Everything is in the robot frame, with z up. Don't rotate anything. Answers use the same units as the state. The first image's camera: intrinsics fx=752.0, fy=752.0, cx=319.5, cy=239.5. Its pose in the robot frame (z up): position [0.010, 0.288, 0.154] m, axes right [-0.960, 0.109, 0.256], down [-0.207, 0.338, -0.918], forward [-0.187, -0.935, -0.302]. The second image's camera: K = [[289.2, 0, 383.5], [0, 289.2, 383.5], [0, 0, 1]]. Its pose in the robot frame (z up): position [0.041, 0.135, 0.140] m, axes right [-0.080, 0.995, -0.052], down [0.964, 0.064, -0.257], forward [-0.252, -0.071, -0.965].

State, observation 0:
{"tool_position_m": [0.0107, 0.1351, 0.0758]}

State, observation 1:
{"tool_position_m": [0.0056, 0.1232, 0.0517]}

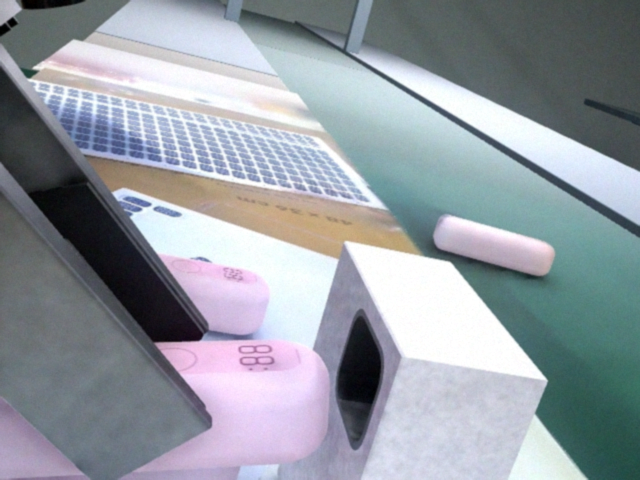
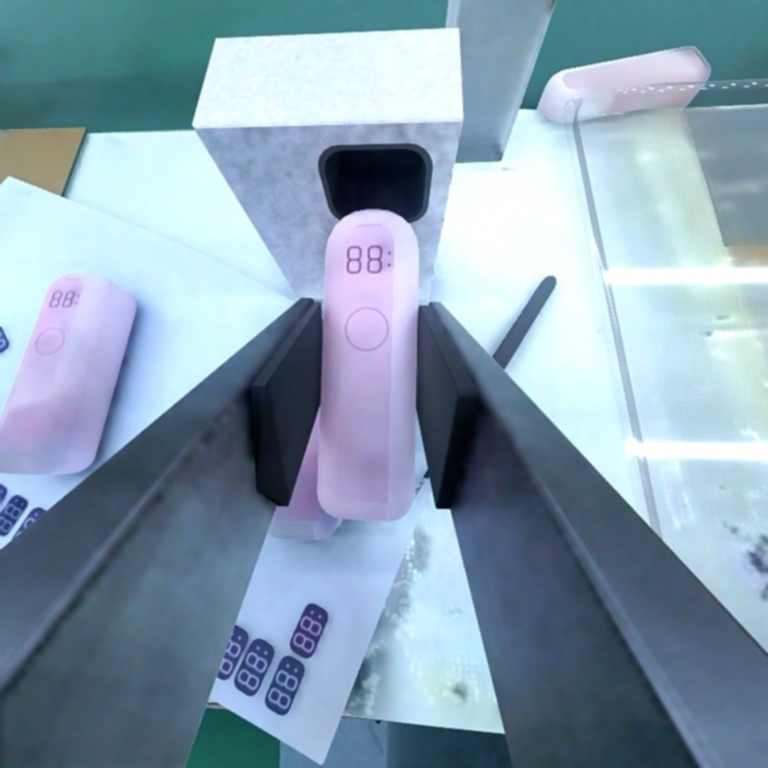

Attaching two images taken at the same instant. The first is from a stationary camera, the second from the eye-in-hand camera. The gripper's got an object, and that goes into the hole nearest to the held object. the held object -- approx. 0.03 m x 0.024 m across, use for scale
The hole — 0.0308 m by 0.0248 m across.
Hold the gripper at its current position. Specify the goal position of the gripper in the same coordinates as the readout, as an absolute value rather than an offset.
[0.0056, 0.1232, 0.0517]
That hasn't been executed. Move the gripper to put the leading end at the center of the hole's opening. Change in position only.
[-0.0058, 0.0005, 0.0077]
